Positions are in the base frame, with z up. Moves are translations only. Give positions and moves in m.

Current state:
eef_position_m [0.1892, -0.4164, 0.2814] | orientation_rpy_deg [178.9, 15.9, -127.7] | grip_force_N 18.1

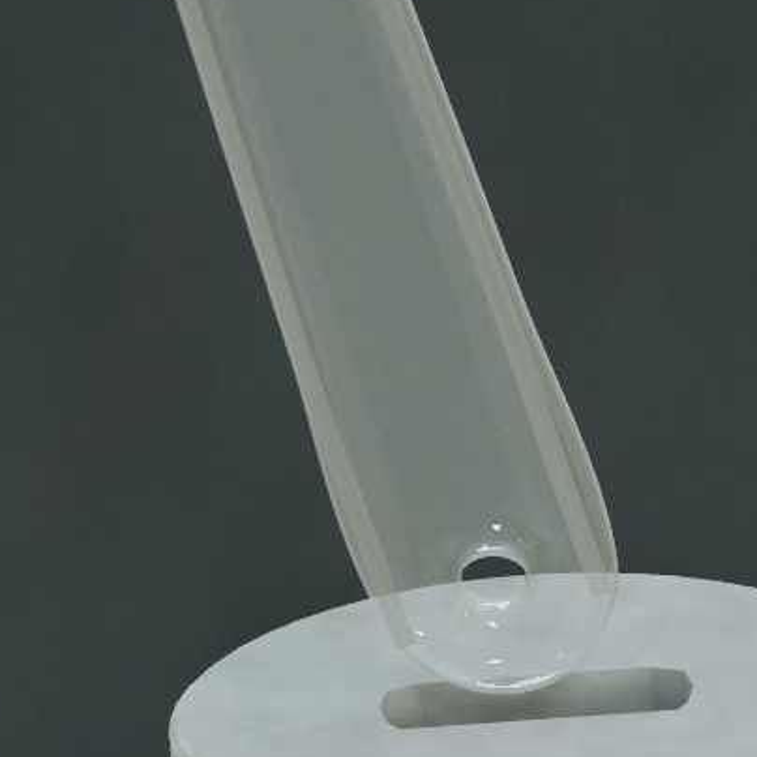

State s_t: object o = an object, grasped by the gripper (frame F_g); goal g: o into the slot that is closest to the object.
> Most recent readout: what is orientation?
[178.9, 15.9, -127.7]

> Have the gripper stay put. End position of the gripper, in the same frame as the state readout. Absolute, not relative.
[0.1892, -0.4164, 0.2814]
